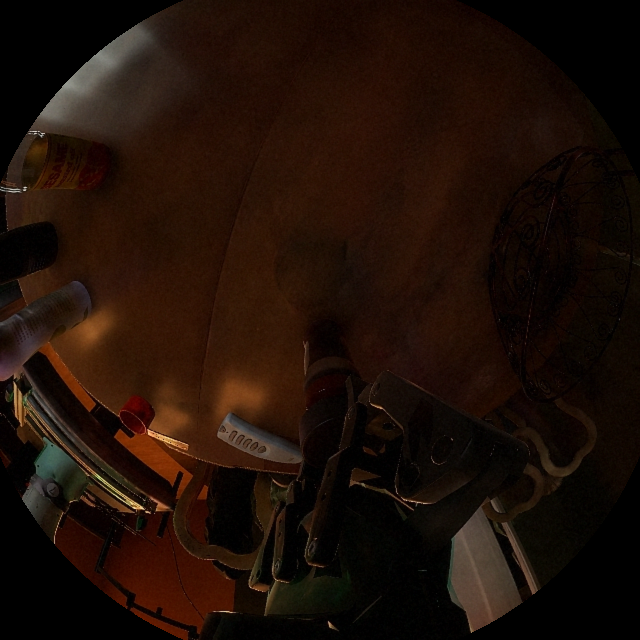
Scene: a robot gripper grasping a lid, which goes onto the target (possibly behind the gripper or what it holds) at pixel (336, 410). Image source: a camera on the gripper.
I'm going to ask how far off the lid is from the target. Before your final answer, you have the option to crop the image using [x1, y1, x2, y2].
[280, 370, 390, 480]
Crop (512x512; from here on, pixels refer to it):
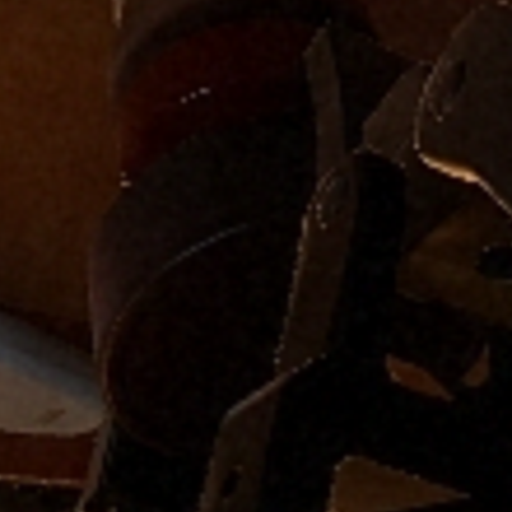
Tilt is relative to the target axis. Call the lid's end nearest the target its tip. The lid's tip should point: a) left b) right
b
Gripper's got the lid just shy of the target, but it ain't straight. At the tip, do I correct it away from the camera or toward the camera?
Toward
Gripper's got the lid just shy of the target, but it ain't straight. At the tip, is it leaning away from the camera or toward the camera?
Away
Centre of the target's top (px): [264, 187]
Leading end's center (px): [275, 254]
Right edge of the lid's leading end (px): [454, 207]
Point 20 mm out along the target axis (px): [282, 293]
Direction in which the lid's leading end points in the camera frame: [-0.14, -0.32, 0.94]
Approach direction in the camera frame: [-0.06, -0.40, 0.92]
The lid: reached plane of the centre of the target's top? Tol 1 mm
No
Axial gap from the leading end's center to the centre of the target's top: 13.2 mm
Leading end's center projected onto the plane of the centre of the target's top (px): [264, 186]
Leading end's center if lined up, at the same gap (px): [275, 255]
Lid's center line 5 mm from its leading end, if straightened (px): [280, 282]
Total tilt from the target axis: 6.4°
